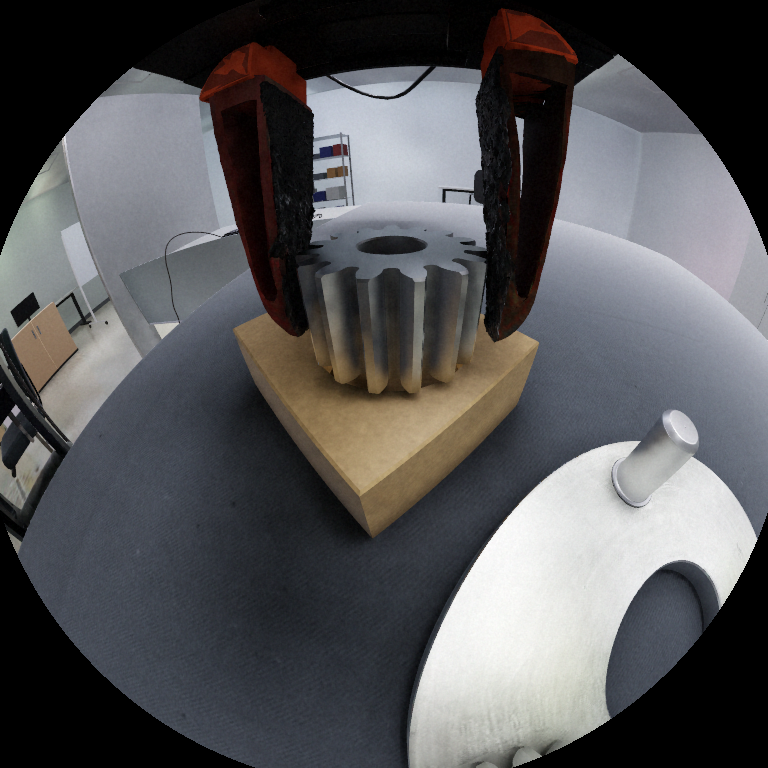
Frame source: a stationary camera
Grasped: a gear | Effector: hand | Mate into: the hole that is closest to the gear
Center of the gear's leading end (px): (394, 337)
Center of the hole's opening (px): (393, 337)
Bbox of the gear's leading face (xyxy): [315, 301, 473, 395]
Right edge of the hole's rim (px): (468, 336)
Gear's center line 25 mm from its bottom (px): (391, 245)
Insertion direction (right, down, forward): [0.05, 0.73, 0.68]
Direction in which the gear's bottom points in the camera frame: [0.04, 0.72, 0.70]
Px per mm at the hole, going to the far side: 2.0
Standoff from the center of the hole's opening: 2.1 mm
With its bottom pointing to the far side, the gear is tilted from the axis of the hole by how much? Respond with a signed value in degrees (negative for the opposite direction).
1
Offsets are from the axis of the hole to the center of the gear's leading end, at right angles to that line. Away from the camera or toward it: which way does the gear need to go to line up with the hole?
away
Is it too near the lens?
Yes
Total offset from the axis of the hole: 3.3 mm
